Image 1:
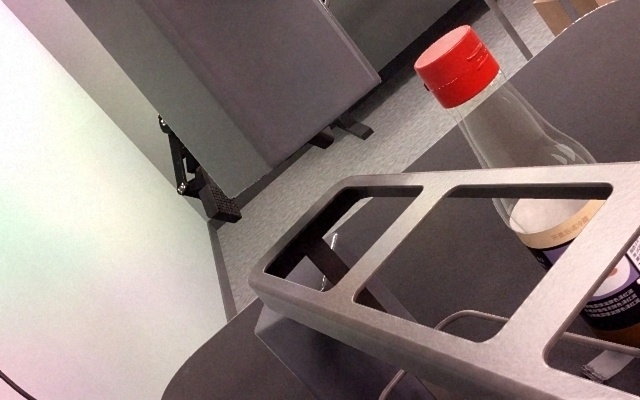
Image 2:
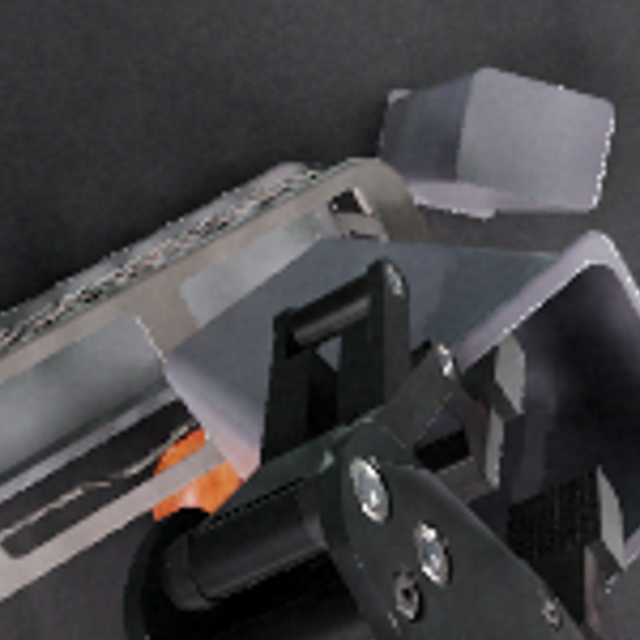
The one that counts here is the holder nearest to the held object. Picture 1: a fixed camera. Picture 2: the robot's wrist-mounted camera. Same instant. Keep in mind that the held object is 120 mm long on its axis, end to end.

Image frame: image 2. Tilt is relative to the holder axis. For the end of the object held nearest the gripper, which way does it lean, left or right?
right
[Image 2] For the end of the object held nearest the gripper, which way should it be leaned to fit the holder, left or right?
left
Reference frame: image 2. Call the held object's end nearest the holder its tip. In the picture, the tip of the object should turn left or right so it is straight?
right
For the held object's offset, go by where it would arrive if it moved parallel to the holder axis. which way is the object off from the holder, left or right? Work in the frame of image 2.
left
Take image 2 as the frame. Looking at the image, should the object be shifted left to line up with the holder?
No
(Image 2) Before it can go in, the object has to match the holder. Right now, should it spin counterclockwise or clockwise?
clockwise
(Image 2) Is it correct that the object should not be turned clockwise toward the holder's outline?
No
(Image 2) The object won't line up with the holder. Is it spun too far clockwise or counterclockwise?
It's spun 5.1° too far counterclockwise.
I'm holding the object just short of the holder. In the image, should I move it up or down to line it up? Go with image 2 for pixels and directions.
up
